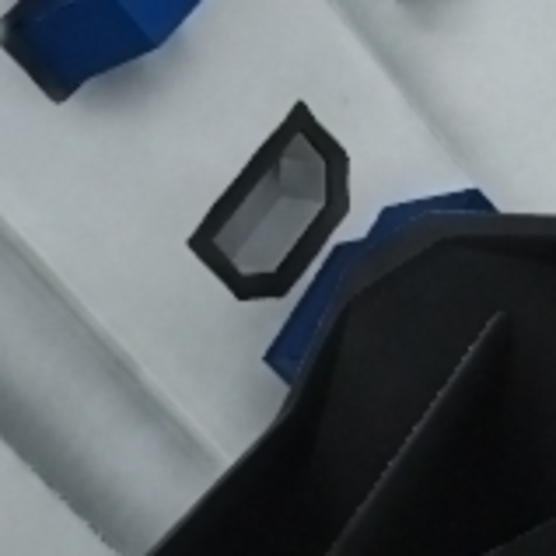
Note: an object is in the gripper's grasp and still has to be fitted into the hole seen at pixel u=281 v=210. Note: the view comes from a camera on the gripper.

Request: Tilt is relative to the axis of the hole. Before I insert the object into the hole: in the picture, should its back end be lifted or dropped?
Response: Dropped
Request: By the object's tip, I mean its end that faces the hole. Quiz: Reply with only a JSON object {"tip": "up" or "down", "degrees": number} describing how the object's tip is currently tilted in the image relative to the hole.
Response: {"tip": "down", "degrees": 12}
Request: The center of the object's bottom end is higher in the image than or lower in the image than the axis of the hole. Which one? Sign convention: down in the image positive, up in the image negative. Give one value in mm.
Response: 11.7
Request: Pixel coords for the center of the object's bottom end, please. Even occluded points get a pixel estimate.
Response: (322, 322)
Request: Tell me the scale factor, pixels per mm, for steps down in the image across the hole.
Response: 8.2
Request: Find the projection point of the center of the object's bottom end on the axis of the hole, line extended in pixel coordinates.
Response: (340, 219)
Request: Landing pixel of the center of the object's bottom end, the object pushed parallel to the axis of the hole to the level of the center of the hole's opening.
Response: (263, 307)
